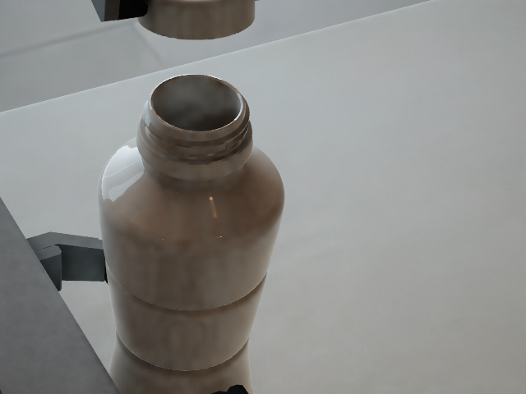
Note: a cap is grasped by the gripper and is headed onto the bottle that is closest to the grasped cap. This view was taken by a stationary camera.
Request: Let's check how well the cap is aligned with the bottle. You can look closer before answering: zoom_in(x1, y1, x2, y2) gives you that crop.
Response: zoom_in(80, 0, 310, 230)
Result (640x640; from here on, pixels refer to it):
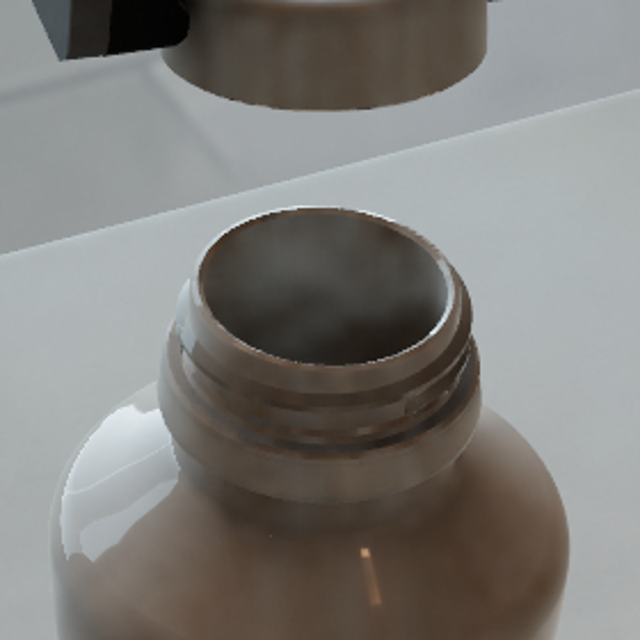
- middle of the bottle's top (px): x=326, y=285
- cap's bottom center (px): x=323, y=47
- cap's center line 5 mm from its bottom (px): x=323, y=7
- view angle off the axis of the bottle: 52°
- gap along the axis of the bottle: 30.5 mm
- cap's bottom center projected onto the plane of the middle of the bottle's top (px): x=311, y=252
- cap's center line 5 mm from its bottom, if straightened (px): x=325, y=11
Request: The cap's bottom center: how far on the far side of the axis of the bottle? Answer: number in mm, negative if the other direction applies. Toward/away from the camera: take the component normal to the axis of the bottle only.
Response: 6.2
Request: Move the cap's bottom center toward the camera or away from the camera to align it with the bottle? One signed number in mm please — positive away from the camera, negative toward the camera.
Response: -6.2
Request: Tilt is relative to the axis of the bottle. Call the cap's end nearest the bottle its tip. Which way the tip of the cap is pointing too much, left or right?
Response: It points too much to the right.
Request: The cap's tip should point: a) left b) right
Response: a
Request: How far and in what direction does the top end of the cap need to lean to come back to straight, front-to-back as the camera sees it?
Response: 12° toward the camera
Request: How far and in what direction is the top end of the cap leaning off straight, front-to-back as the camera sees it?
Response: 12° away from the camera
